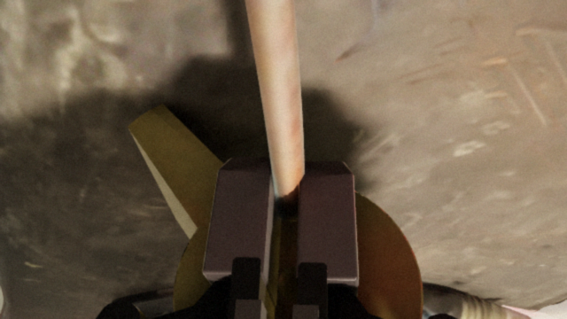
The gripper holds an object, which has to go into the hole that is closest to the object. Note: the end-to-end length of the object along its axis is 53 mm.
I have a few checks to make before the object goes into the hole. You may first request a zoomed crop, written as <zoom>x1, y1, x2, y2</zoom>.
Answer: <zoom>210, 89, 440, 319</zoom>
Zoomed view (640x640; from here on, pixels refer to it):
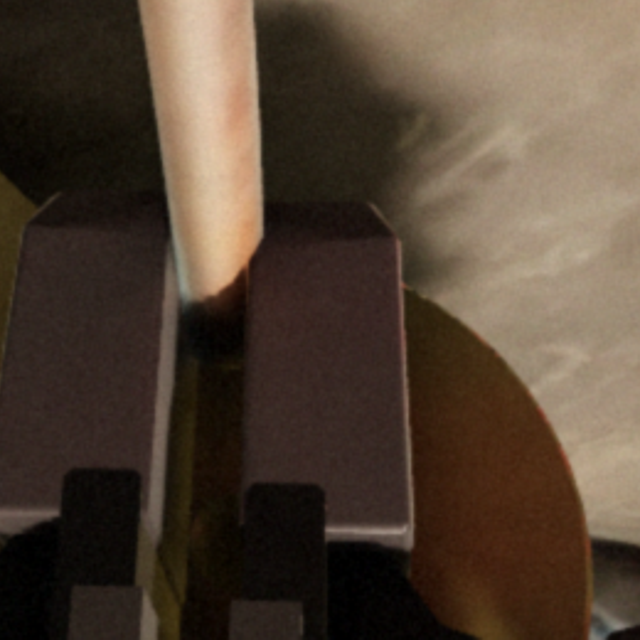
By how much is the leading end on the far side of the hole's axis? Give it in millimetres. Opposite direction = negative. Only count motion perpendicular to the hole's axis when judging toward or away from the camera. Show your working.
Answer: Leading end at [226, 350], hole at [239, 542]
Gap along the axis ≈ 13.6 mm
Pushed straight in, it lands at [236, 436]
Its miss has a component of 105.4 px away from the camera
Scale that way ≈ 13.62 px/mm
Offset = 105.4 / 13.62 = 7.7 mm
Answer: 7.7
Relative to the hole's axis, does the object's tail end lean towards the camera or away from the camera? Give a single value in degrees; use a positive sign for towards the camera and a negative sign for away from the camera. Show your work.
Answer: If it were straight, the object would be seen about 27° from end-on
It's seen about 28° from end-on
Its tail end leans 28 - 27 = 1° away from the camera, so its leading end points towards the camera
Answer: -1
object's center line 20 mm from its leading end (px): [207, 171]
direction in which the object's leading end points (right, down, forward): [0.06, 0.55, 0.83]
